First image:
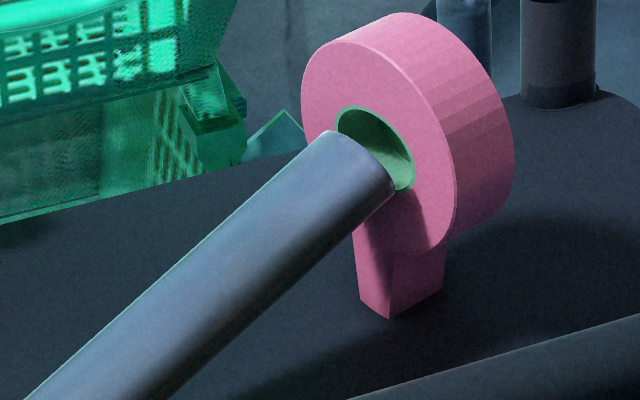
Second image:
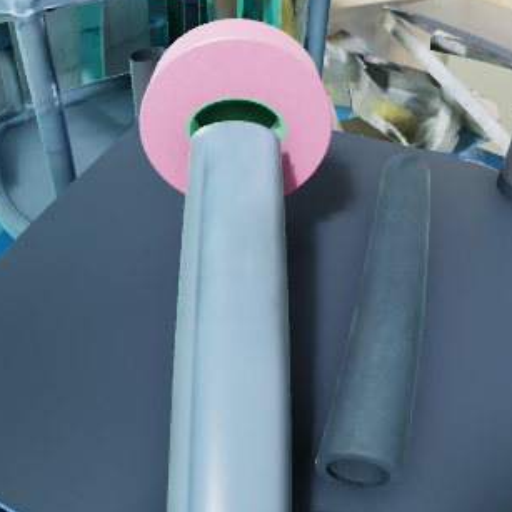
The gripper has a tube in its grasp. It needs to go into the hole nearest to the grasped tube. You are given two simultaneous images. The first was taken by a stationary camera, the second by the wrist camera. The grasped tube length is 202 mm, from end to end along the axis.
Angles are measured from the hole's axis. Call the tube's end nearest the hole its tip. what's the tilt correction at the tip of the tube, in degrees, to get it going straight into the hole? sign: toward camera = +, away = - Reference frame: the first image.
-12°
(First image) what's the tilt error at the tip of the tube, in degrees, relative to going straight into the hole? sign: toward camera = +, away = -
+12°
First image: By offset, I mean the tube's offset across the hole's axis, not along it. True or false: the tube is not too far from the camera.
False
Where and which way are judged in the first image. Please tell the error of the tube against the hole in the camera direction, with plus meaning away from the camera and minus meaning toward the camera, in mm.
+1.3 mm
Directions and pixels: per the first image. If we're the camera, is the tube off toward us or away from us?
away from us
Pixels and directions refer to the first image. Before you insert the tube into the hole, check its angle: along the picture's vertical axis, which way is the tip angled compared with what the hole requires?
Up
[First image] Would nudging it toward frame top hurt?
No
